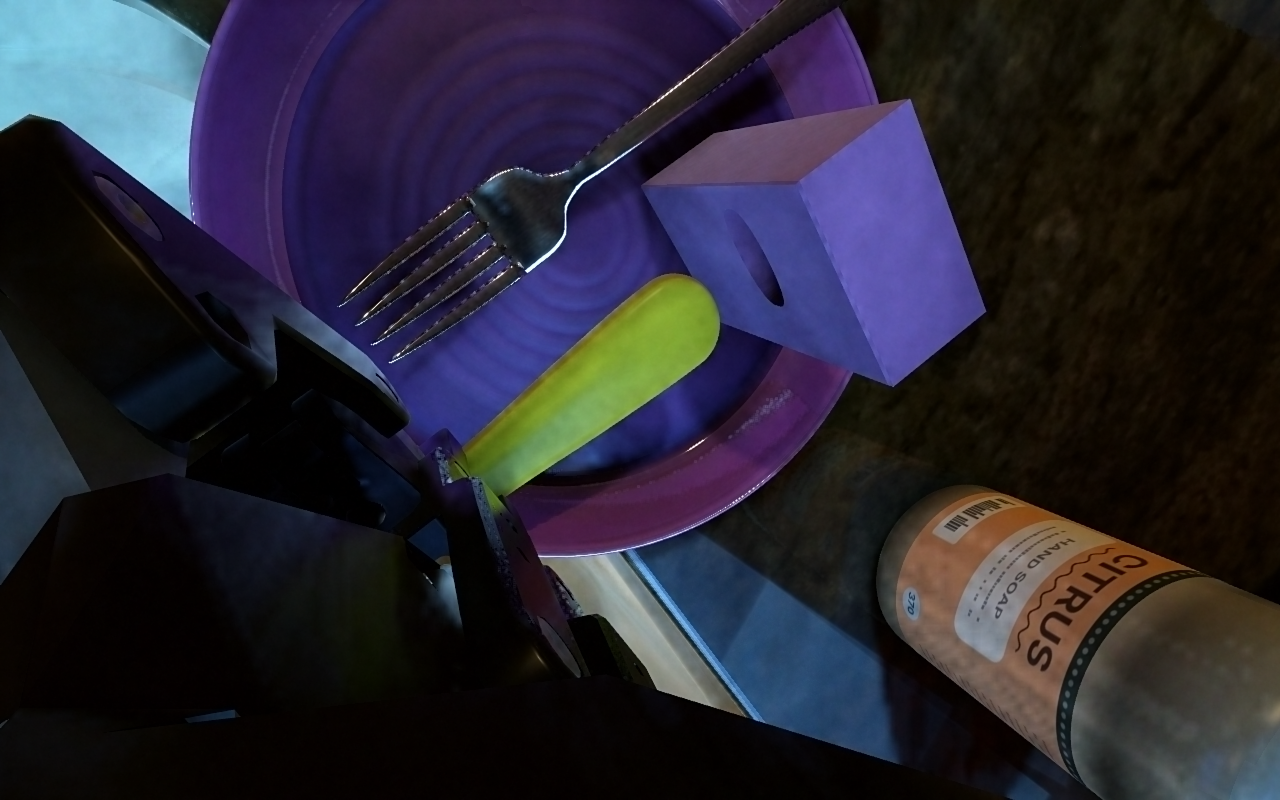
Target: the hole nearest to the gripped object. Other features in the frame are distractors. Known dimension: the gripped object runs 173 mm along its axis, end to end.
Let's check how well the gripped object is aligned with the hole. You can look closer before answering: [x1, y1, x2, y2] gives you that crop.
[310, 80, 870, 640]
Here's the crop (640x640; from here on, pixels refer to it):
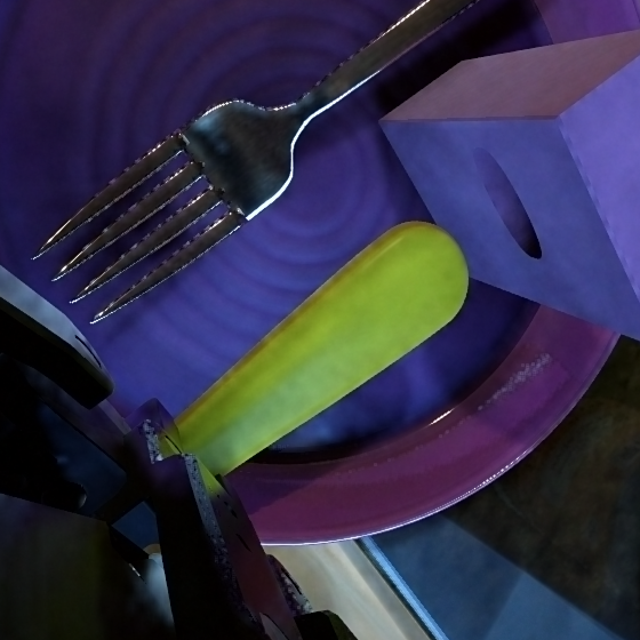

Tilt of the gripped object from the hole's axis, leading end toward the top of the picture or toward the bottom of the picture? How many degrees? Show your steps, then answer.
Leading end at [458, 246]
50 mm back along its center line: [259, 399]
If it were straight, that would be at [258, 397]
The difference has a component of 2.4 px toward the bottom of the picture
At about 5.16 px/mm, that's 2.4 / 5.16 = 0.5 mm
Its tail end leans asin(0.5 / 50) = 1° that way, so its leading end points toward the top of the picture
Answer: 1 degree up

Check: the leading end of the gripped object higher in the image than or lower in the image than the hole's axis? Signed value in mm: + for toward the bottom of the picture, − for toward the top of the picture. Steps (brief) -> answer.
Leading end at [458, 246], hole at [507, 204]
Gap along the axis ≈ 14.2 mm
Pushed straight in, it lands at [512, 206]
Its miss has a component of 3.6 px toward the bottom of the picture
Scale that way ≈ 4.89 px/mm
Offset = 3.6 / 4.89 = 0.7 mm
Answer: 0.7

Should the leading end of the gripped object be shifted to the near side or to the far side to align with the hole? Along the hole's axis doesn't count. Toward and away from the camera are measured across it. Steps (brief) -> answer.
Leading end at [458, 246], hole at [507, 204]
Gap along the axis ≈ 14.2 mm
Pushed straight in, it lands at [512, 206]
Its miss has a component of 3.0 px to the near side
Scale that way ≈ 1.87 px/mm
Offset = 3.0 / 1.87 = 1.6 mm
Answer: Far side
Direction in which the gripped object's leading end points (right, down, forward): [0.78, -0.61, 0.11]
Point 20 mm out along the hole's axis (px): [432, 261]
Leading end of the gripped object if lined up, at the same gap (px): [454, 245]
